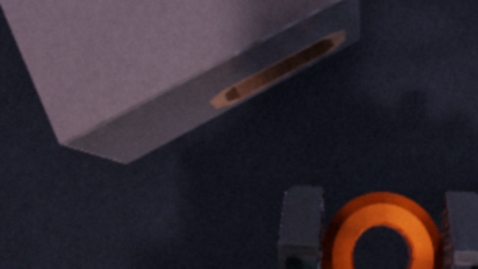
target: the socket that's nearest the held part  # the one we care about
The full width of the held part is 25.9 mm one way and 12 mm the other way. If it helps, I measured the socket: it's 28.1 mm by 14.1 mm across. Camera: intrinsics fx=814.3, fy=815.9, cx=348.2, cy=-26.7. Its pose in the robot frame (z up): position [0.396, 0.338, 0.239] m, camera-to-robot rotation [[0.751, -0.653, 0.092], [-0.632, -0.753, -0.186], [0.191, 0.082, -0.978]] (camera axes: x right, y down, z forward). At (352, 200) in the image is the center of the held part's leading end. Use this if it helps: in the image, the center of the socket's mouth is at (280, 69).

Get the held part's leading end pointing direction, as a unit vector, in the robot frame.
[0.22, 0.88, -0.42]

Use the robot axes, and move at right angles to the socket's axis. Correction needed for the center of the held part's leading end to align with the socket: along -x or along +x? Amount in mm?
-x, 1 mm

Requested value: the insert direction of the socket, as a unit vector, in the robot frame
[0.21, 0.88, -0.43]

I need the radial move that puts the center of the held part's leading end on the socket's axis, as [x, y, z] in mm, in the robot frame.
[-1.1, -0.8, -2.3]

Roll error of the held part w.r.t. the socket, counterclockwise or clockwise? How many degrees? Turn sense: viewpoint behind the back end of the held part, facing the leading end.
Clockwise, 2 degrees
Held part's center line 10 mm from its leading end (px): (374, 243)
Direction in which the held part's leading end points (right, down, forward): [-0.47, -0.84, 0.27]
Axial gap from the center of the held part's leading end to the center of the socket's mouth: 34 mm
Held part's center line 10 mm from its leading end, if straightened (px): (375, 243)
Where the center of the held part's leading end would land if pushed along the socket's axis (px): (282, 65)
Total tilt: 0 degrees
